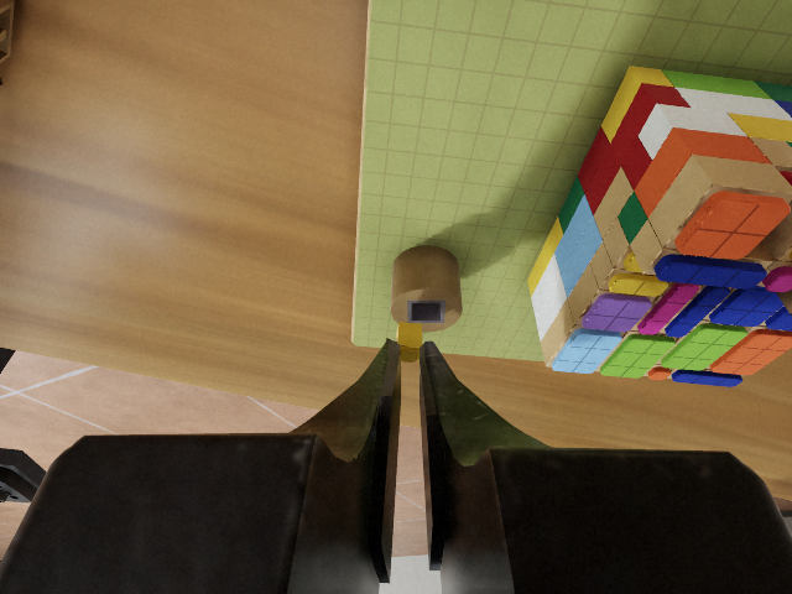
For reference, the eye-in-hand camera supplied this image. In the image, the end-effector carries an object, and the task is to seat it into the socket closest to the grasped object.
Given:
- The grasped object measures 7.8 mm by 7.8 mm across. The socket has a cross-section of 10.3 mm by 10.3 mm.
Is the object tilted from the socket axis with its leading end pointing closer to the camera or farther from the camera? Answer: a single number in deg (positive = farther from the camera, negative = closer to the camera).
1.1
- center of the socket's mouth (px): x=426, y=312
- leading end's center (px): x=408, y=329
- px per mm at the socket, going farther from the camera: 1.8
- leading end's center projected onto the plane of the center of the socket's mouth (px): x=408, y=315

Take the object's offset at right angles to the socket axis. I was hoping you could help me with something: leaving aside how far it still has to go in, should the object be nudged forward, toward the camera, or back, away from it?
forward

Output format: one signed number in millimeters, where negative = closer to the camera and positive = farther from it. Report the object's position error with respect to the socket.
2

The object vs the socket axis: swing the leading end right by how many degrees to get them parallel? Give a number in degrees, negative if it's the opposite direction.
0.4

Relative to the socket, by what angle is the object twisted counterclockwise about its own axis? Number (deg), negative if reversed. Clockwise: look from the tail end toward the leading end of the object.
-8.6
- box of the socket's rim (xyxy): [411, 302, 441, 320]
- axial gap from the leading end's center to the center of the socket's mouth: 6 mm

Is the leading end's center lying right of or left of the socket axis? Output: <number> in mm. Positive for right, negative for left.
-6
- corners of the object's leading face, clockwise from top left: x=398, y=321, x=421, y=323, x=418, y=337, x=395, y=335
